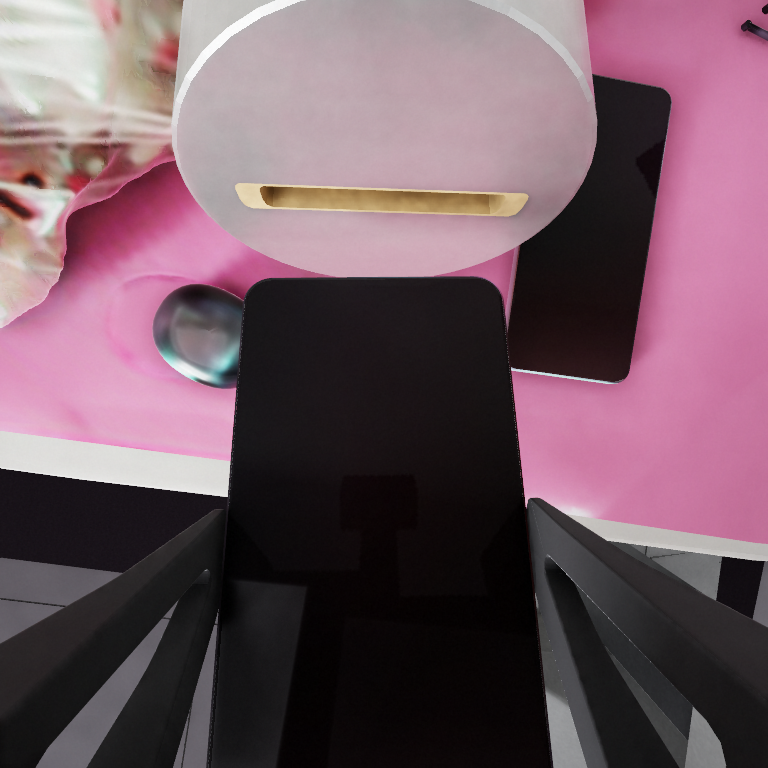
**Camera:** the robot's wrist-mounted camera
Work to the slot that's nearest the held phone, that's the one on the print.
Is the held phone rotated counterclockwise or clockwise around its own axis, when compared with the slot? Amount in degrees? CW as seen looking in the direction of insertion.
3 deg counterclockwise
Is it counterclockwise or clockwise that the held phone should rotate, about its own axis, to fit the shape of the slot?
Clockwise
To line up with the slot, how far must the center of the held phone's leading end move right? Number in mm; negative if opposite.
3.3
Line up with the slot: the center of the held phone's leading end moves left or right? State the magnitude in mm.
3.3 mm right
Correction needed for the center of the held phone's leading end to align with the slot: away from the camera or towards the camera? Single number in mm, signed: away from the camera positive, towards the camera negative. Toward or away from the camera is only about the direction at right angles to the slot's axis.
5.0
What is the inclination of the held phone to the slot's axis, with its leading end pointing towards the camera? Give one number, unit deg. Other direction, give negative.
-5
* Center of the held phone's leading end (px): (374, 280)
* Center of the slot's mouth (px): (384, 200)
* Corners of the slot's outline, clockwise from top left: (257, 185), (508, 194), (496, 214), (265, 206)
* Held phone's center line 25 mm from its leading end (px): (375, 354)
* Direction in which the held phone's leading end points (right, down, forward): [-0.02, -0.97, 0.26]
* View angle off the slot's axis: 55 deg
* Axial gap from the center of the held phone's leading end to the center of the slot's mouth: 31.7 mm
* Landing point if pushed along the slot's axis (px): (374, 191)
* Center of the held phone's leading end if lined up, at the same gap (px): (385, 287)
